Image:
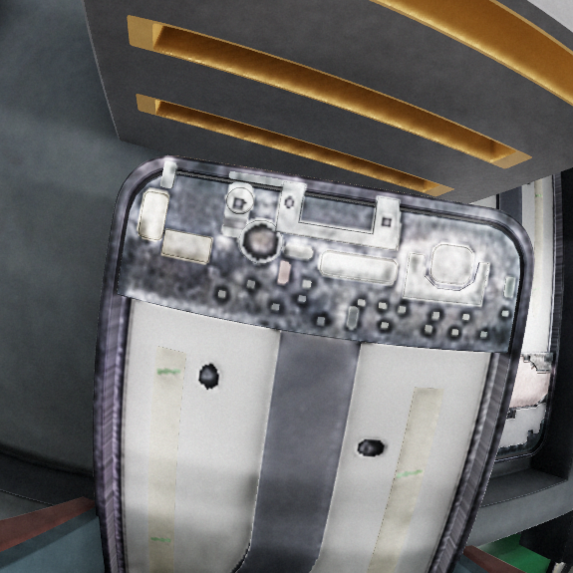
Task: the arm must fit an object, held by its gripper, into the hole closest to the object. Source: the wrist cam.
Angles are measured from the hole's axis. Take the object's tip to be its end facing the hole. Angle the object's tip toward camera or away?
away
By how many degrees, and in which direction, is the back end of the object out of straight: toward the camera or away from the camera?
9°, away from the camera
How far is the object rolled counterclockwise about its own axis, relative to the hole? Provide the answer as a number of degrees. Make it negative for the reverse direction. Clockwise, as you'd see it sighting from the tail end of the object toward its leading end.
+16
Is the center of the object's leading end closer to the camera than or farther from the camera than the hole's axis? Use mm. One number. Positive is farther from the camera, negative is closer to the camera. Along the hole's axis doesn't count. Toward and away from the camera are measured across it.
+0.6
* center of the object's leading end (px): (337, 184)
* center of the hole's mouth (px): (352, 98)
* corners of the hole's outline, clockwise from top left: (152, 21), (518, 151), (492, 162), (153, 49)
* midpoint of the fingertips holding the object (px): (273, 567)
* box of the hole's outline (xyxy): [152, 21, 518, 162]
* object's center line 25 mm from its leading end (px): (314, 328)
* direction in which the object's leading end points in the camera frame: [0.16, -0.98, 0.15]
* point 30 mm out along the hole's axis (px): (327, 257)
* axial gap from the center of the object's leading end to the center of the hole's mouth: 17.2 mm
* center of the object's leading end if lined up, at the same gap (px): (339, 183)
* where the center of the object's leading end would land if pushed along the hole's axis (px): (350, 99)
